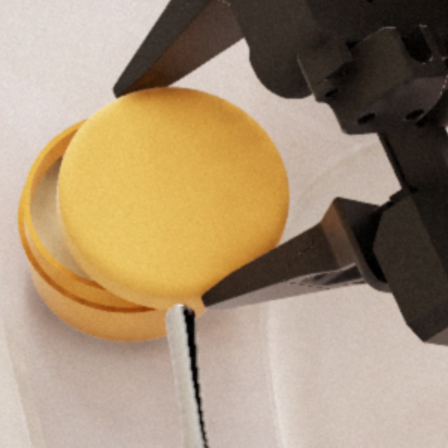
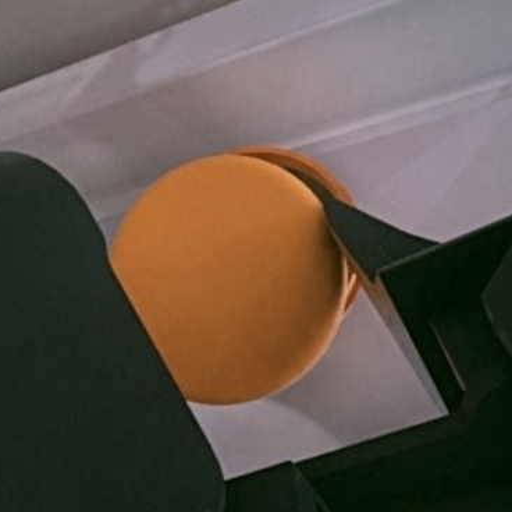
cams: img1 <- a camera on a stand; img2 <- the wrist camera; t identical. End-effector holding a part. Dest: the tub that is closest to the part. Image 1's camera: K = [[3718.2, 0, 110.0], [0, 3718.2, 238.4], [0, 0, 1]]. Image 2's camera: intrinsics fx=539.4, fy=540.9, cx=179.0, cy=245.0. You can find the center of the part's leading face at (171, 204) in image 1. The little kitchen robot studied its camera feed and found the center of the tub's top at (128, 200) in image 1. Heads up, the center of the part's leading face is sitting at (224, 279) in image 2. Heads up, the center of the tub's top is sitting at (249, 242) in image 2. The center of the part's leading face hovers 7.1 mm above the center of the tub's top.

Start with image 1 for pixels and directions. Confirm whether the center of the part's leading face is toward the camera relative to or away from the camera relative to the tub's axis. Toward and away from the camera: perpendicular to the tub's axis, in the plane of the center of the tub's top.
toward
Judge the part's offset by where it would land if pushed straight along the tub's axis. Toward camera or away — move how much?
6 mm away from the camera.
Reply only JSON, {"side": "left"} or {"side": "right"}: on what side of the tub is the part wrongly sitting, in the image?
{"side": "right"}
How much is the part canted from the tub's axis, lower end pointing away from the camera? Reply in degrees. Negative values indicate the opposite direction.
6
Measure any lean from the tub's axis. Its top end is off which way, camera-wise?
Toward the camera.
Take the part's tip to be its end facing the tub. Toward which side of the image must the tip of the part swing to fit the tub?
Right
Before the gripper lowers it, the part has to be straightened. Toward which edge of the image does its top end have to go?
Left
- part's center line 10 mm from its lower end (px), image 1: (174, 191)
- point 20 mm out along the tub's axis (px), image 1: (127, 167)
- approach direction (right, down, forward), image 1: [0.01, 0.50, 0.86]
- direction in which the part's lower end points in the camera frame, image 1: [-0.07, 0.41, 0.91]
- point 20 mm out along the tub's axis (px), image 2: (234, 223)
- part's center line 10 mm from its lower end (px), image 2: (212, 275)
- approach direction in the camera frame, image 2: [0.33, 0.27, 0.90]
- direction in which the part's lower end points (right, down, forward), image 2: [0.43, 0.19, 0.88]
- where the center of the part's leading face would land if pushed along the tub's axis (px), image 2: (230, 284)
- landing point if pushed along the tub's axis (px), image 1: (171, 215)
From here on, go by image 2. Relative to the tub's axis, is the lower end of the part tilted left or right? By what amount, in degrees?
6° right
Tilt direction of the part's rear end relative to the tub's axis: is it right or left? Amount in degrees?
6° left
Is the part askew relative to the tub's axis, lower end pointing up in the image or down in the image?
up
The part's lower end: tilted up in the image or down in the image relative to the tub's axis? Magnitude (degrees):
4° up
